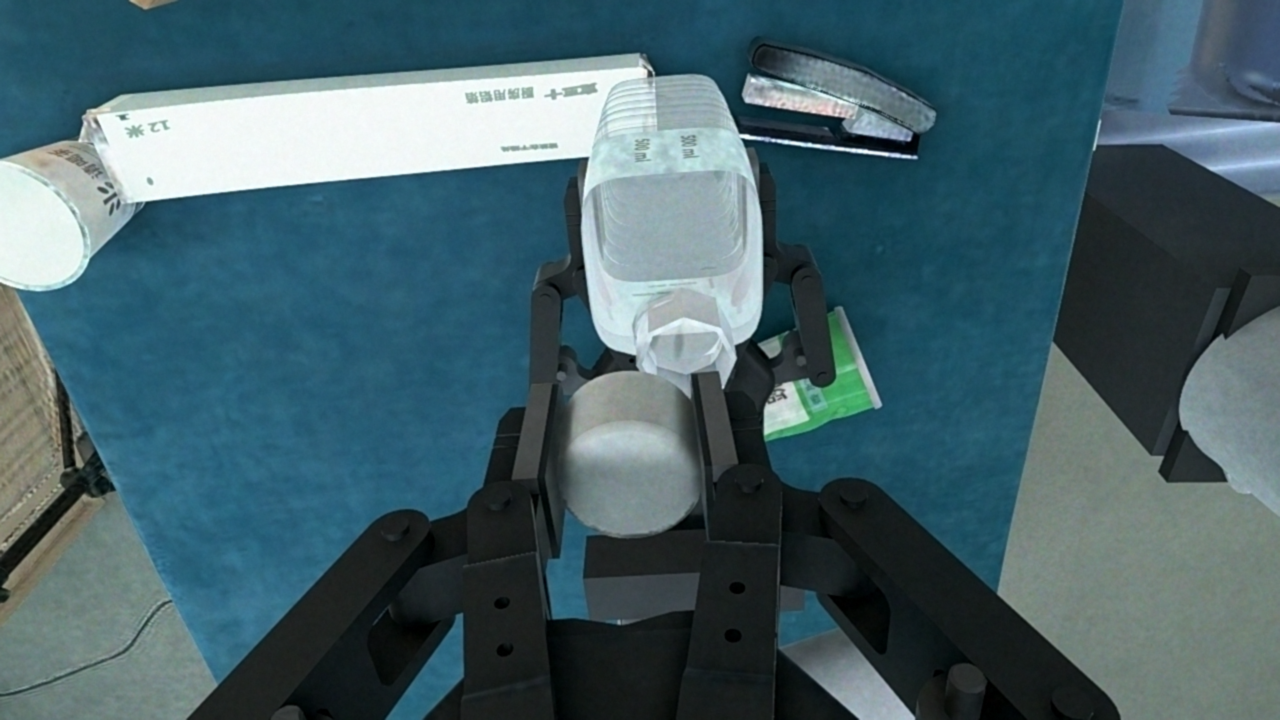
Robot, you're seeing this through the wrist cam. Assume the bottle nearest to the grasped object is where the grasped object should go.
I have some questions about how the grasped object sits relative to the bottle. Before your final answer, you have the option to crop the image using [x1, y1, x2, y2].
[500, 210, 830, 540]
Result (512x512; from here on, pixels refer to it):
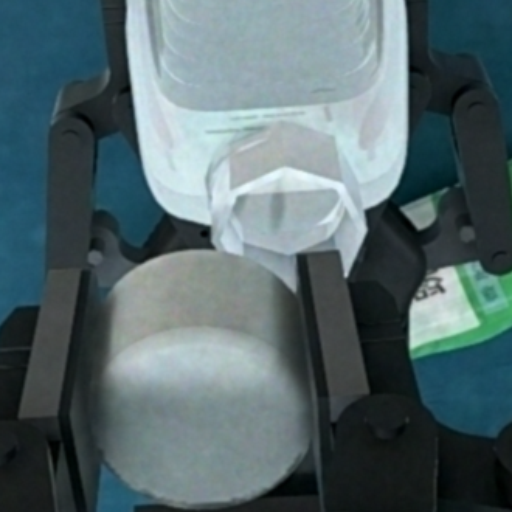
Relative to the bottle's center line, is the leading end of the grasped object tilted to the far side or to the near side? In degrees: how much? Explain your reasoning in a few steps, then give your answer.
If it were straight, the grasped object would be seen about 36° from end-on
It's seen about 36° from end-on
Its tail end leans 36 - 36 = 0°
Final answer: 0°
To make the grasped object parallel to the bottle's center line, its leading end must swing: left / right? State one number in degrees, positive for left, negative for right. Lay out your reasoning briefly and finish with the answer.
Leading end at (201, 339)
20 mm back along its center line: (201, 424)
If it were straight, that would be at (198, 424)
The difference has a component of 2.2 px right
At about 7.24 px/mm, that's 2.2 / 7.24 = 0.3 mm
Its tail end leans asin(0.3 / 20) = 1° that way, so its leading end points left
Final answer: -1
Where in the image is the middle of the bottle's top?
(289, 235)
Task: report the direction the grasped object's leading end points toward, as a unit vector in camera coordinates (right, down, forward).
[-0.01, -0.52, 0.86]
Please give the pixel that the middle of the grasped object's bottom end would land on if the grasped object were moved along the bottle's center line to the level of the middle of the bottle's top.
(204, 241)
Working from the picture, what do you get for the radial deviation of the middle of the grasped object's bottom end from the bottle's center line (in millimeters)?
14.5 mm
